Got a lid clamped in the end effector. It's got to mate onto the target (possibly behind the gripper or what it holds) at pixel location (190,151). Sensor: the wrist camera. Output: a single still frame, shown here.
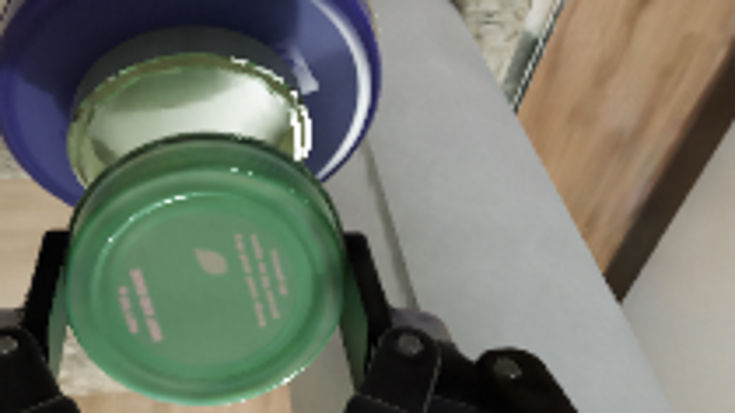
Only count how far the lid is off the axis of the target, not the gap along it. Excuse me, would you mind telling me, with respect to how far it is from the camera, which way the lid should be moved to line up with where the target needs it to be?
Nearer the camera
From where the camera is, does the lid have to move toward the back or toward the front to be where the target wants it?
front
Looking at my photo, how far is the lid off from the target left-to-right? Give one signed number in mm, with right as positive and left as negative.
+2.2 mm
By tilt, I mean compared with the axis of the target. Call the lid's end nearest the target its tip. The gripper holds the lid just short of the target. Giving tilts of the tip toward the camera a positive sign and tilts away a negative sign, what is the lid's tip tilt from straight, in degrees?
-19°
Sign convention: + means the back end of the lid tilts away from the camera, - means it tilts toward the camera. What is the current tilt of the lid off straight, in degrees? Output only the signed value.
-19
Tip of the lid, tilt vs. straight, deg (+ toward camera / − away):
-19°
